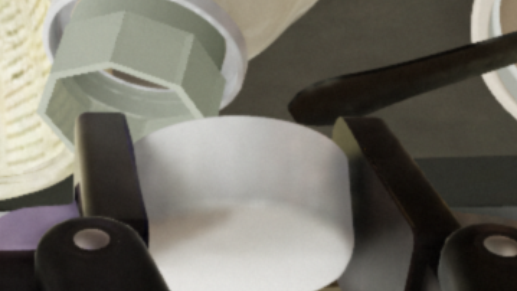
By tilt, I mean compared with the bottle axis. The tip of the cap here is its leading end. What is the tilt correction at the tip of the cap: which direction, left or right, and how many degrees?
Right, 11°
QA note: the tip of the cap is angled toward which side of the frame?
Left
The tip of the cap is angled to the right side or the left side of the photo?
It is angled to the left side.
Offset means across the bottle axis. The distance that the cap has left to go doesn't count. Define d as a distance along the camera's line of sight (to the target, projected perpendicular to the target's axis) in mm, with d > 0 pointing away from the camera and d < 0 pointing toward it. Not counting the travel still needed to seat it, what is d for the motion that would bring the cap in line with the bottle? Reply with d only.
5.7
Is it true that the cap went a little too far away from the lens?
No
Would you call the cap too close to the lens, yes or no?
Yes
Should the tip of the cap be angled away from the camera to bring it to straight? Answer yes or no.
yes
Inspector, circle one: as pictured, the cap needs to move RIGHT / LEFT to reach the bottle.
Left
